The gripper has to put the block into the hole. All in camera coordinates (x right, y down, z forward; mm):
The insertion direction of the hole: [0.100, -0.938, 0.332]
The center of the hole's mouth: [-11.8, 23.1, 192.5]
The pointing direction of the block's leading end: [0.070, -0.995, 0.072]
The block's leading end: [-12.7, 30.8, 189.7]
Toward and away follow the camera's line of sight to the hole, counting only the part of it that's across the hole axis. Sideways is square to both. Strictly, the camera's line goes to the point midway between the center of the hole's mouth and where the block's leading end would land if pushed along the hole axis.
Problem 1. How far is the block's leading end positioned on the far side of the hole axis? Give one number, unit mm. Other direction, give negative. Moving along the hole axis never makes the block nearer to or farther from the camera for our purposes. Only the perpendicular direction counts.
0
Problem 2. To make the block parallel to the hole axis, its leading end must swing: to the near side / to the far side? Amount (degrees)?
15° to the far side
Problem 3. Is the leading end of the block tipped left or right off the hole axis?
left
